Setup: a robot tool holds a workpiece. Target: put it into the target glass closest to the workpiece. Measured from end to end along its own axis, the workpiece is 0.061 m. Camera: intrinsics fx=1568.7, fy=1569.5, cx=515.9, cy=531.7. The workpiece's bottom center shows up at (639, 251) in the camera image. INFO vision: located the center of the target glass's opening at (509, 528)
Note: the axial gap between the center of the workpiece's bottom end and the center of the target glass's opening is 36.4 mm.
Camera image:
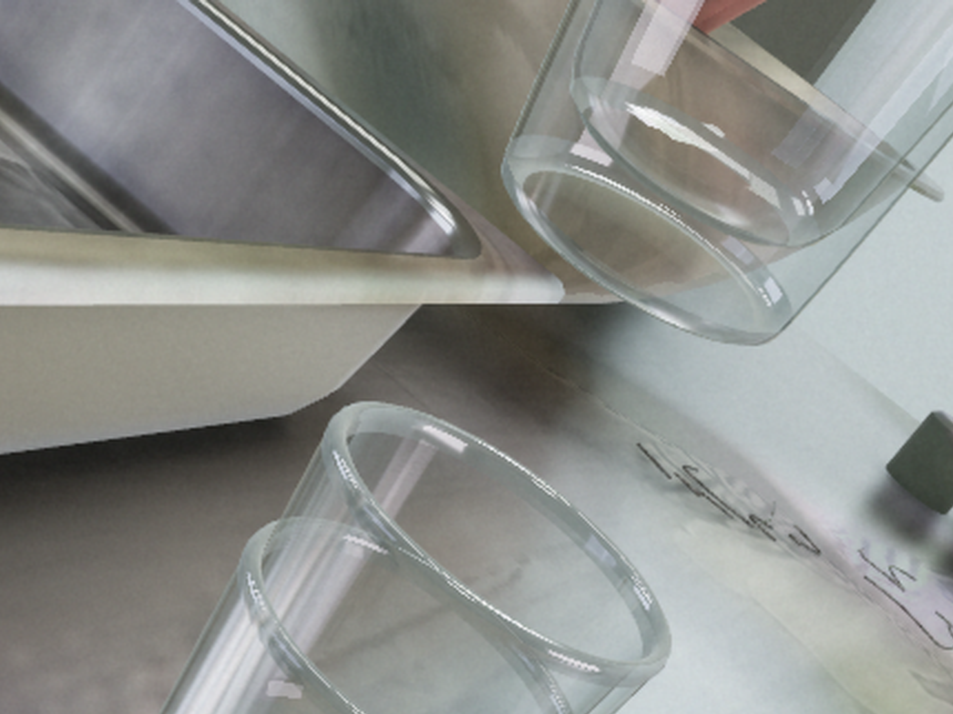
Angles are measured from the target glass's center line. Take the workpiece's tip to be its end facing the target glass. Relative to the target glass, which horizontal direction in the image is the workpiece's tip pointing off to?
Right
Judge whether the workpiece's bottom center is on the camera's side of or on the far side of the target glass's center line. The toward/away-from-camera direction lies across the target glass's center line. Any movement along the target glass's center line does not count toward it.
far side
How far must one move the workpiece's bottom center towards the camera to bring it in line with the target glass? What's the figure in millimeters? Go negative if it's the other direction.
7.5
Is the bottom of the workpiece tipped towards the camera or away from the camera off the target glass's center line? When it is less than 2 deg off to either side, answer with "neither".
away
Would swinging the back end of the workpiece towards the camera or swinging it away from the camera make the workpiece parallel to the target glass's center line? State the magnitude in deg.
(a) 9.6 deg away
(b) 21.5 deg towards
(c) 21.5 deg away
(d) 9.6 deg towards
a
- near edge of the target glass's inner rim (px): (470, 587)
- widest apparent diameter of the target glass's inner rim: 379 px
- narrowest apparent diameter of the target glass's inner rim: 125 px
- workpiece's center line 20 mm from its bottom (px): (727, 110)
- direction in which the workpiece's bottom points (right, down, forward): [-0.47, 0.74, 0.48]
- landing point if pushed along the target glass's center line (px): (473, 478)
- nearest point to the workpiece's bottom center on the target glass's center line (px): (683, 296)
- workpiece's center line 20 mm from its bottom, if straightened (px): (739, 114)
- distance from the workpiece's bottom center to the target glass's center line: 10.6 mm
